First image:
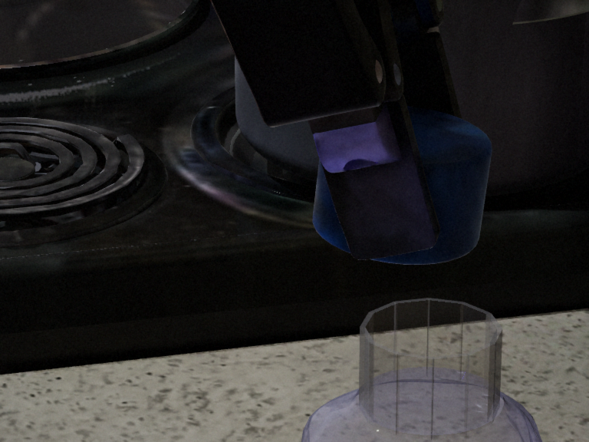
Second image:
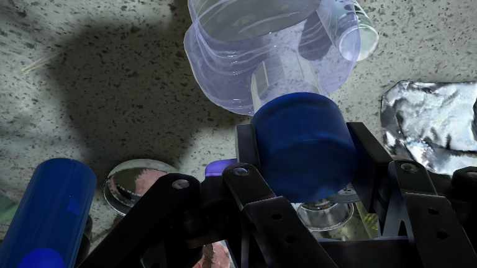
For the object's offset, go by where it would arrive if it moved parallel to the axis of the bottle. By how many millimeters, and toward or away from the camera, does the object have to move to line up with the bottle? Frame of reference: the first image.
1.1 mm away from the camera.
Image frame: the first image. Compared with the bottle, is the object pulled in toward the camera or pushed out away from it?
Pulled in
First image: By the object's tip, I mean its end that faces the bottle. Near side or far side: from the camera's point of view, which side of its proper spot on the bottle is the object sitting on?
Near side
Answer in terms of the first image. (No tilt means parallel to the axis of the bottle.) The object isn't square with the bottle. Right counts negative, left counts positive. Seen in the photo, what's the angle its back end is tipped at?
-6°
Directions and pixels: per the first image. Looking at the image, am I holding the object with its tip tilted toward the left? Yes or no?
Yes
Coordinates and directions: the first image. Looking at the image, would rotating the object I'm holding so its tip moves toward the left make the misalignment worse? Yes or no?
Yes
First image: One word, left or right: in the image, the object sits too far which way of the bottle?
left
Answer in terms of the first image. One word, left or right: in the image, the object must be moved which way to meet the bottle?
right
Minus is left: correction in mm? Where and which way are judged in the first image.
9.6 mm
